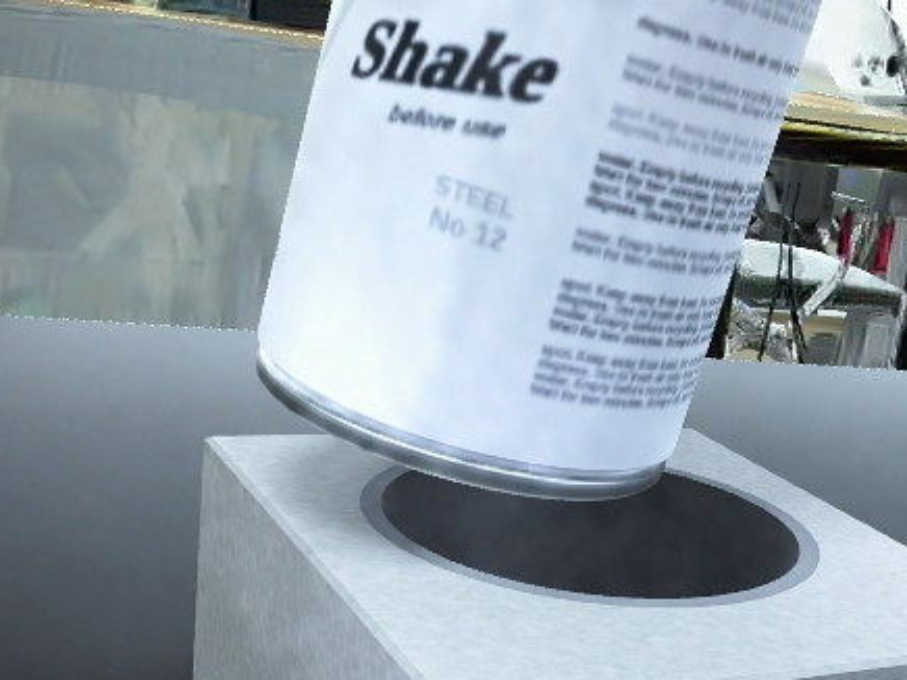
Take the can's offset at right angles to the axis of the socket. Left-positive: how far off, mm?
17.7 mm
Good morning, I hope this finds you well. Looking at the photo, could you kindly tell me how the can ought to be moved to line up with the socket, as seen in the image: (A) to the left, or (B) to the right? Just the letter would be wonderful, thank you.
B
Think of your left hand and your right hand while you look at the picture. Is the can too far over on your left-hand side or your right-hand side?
It's too far over on the left-hand side.
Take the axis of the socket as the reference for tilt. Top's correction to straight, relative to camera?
2° away from the camera.
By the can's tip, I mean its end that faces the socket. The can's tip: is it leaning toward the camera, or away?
away
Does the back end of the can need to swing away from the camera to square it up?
Yes
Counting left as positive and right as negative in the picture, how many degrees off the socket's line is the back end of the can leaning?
-9°
